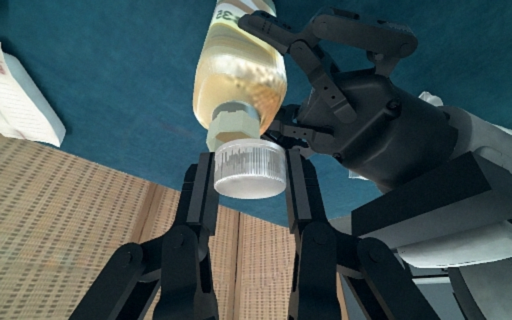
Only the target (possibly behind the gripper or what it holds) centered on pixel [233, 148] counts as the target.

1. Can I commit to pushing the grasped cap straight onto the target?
No. Swing the grasped cap's tail end 9° to the near side, pivoting on its leading end. Shift the grasped cap 9.2 mm left and 3.4 mm to the far side. Then slide it straight on.
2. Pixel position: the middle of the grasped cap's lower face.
[250, 157]
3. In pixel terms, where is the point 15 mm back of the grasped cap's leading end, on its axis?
[250, 184]
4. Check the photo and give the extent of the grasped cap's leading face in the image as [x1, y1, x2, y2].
[215, 138, 285, 171]
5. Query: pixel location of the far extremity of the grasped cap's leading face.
[248, 171]
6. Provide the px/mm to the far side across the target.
1.1
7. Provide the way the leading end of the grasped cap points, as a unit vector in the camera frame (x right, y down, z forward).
[-0.01, -0.89, 0.45]
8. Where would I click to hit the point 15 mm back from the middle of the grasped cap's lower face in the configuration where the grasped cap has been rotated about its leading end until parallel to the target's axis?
[249, 182]
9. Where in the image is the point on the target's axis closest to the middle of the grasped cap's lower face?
[232, 159]
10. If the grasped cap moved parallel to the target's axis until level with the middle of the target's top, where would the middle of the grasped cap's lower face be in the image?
[250, 145]
